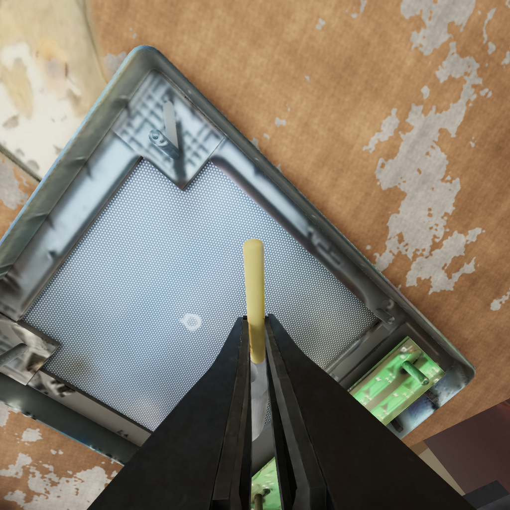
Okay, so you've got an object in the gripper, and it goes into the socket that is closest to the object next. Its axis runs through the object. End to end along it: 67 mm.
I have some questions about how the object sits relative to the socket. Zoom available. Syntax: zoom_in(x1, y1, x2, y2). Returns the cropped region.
zoom_in(200, 330, 310, 440)
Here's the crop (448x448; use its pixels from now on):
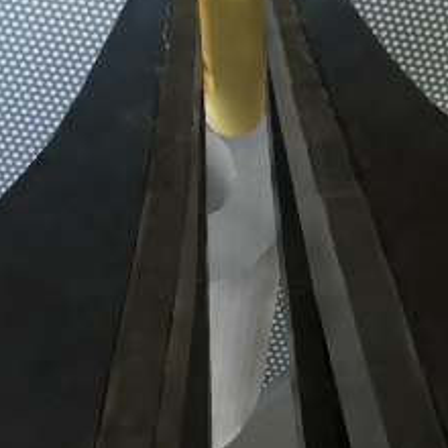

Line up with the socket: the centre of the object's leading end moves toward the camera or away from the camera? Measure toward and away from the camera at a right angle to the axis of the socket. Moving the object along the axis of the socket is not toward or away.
away

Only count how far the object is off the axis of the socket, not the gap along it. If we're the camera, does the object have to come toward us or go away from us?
away from us

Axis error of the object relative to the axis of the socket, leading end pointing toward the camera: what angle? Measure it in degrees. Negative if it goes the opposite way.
-1

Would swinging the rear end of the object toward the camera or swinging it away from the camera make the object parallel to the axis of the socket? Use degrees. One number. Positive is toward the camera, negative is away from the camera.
-1

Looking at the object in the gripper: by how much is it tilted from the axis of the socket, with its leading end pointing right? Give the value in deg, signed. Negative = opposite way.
5

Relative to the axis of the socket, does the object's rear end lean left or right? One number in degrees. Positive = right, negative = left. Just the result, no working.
-5

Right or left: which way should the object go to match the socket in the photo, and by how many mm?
Left, 5 mm

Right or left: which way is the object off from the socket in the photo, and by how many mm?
Right, 5 mm

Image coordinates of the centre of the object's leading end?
(234, 117)

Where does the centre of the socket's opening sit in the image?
(190, 170)

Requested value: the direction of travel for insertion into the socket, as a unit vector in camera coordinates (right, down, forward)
[-0.06, 0.90, 0.43]

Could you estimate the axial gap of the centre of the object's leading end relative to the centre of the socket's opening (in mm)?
16 mm

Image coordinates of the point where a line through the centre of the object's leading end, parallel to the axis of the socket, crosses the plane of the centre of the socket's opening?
(226, 193)

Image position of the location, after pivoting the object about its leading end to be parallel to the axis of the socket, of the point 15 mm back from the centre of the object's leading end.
(243, 34)

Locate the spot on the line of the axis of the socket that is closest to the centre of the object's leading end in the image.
(195, 94)

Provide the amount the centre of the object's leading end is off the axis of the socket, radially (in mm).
6 mm
